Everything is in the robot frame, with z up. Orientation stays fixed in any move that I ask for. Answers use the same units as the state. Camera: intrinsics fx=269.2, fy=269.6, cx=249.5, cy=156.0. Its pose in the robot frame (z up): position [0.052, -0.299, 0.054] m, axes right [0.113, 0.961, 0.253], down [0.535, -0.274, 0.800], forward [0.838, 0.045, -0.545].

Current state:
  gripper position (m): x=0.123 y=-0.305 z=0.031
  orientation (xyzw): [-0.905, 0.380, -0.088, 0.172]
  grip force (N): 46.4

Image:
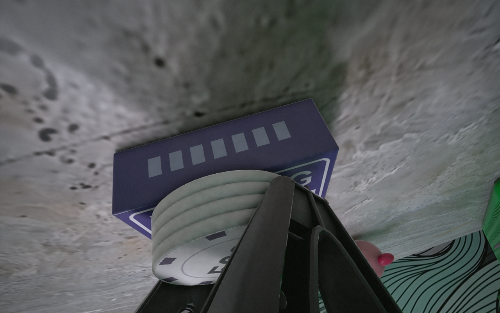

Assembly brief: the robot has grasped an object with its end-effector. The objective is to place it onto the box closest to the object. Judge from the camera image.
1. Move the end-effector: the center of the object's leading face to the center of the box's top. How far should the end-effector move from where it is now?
x=0.034 y=0.003 z=-0.003
